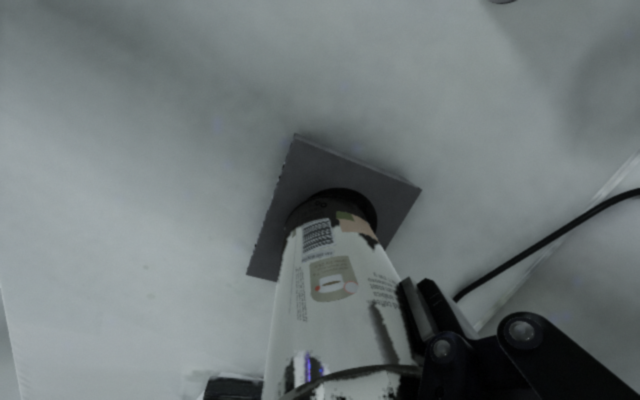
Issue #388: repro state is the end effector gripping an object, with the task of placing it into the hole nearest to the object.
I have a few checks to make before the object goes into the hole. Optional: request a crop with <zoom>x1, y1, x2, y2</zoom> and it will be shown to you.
<zoom>180, 60, 520, 400</zoom>
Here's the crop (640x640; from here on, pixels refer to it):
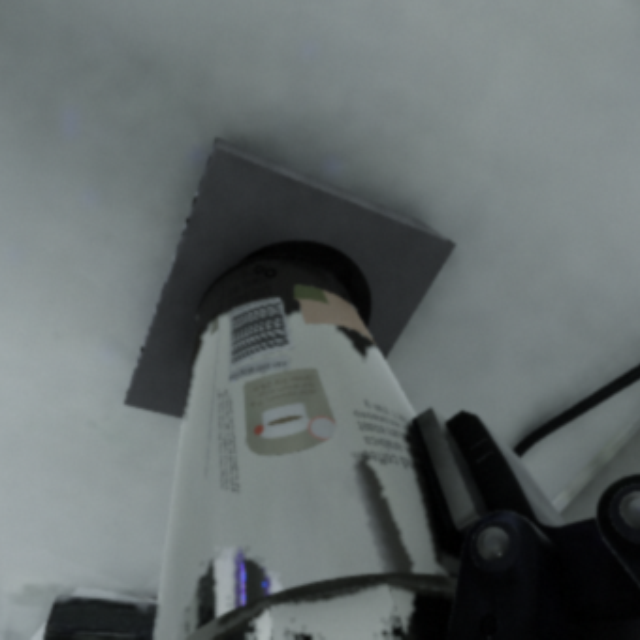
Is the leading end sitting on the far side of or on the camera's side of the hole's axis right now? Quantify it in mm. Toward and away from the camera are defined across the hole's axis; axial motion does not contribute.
2.8 mm to the far side
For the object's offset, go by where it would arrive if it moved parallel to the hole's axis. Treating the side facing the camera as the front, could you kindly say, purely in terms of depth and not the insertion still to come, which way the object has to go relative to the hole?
Toward the front
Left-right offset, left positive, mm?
9.4 mm
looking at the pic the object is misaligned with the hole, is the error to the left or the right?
to the left
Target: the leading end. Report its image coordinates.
[275, 327]
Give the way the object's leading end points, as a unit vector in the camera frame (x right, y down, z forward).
[-0.08, -0.40, 0.91]
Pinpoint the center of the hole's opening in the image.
[292, 315]
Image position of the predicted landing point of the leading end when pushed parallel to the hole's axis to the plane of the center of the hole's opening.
[274, 325]
